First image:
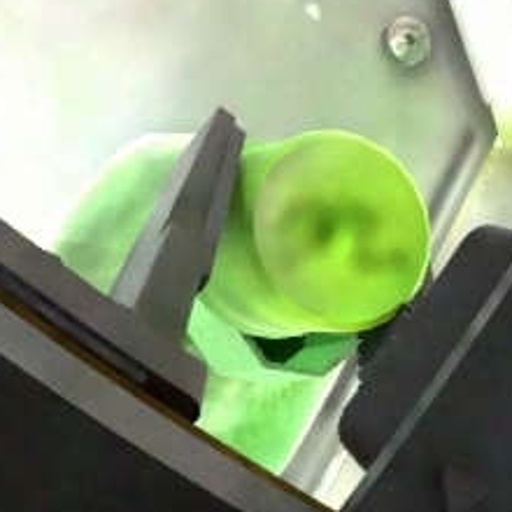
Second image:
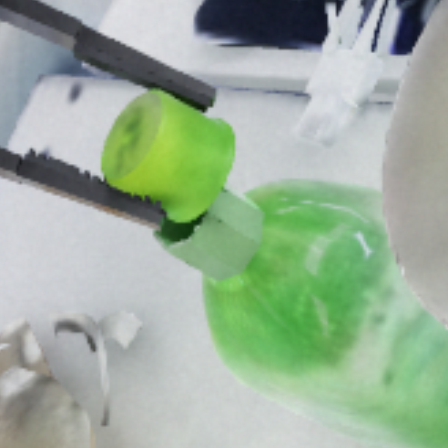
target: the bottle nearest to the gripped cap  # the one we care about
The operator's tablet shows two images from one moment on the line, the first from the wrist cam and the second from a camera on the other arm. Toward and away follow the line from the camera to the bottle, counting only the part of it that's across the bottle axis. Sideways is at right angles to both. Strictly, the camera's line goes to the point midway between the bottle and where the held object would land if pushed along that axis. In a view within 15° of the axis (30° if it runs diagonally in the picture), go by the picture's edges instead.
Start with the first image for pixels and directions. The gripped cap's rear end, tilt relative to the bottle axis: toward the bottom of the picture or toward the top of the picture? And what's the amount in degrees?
down, 1°

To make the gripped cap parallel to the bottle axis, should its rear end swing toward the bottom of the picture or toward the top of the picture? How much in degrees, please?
up, 1°

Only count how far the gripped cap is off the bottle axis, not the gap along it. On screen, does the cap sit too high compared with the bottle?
Yes

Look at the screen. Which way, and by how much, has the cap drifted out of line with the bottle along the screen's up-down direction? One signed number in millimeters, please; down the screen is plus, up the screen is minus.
-12.8 mm

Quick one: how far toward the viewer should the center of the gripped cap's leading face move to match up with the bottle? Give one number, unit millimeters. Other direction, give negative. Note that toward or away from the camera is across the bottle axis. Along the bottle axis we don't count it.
-3.9

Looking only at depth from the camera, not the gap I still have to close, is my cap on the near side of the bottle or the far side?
It's on the near side.
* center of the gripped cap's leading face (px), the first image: (269, 240)
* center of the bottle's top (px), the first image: (303, 299)
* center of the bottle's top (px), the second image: (182, 207)
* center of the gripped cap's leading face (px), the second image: (199, 171)
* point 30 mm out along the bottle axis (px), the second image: (126, 173)
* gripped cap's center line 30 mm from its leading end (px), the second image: (142, 134)
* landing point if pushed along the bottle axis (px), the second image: (205, 174)
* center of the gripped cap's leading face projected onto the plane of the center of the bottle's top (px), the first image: (263, 242)
